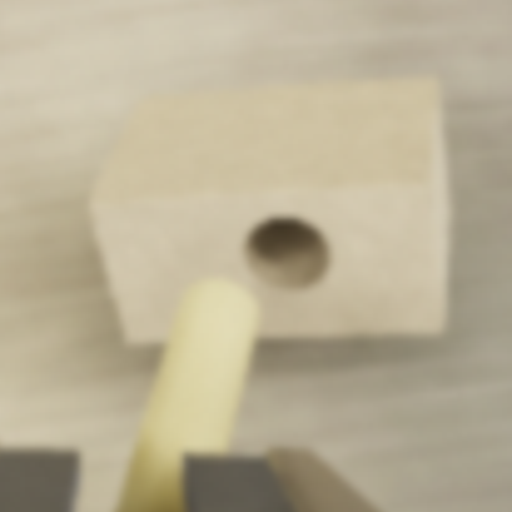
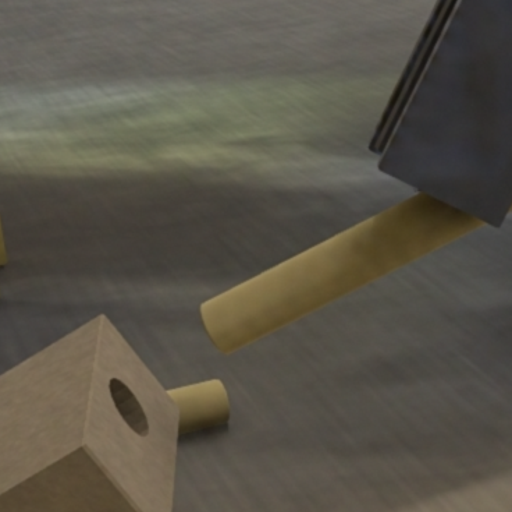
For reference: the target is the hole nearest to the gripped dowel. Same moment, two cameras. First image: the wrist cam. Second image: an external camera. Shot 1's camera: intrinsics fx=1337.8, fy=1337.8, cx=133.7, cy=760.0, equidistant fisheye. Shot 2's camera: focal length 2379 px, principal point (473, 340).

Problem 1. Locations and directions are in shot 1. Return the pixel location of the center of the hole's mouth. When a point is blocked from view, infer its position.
(287, 254)
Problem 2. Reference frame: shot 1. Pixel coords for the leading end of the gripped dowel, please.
(220, 308)
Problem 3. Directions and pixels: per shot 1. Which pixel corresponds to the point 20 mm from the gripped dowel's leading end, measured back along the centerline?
(188, 423)
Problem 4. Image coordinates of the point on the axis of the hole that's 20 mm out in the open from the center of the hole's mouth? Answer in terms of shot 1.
(267, 341)
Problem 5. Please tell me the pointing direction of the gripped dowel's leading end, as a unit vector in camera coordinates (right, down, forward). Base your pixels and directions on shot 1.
[0.21, -0.83, 0.52]
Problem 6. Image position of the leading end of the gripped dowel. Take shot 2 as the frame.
(213, 330)
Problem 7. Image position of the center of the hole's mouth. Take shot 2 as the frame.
(129, 407)
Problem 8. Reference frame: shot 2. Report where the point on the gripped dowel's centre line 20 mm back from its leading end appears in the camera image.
(320, 275)
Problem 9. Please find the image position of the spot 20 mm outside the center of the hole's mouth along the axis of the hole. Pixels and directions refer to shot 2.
(227, 348)
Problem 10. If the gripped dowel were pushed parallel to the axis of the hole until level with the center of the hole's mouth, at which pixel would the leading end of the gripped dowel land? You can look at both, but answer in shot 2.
(106, 394)
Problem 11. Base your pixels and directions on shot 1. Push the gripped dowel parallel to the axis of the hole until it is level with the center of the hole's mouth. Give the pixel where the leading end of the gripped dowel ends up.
(246, 216)
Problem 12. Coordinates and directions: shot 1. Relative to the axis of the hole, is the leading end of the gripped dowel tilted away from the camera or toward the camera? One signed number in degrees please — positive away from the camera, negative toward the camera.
-4
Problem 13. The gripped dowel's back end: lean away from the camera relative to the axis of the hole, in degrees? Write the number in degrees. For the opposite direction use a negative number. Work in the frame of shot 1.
+4
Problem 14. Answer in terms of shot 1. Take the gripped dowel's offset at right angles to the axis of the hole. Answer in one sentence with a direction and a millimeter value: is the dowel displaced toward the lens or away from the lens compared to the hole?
It is displaced 4.1 mm toward the lens.
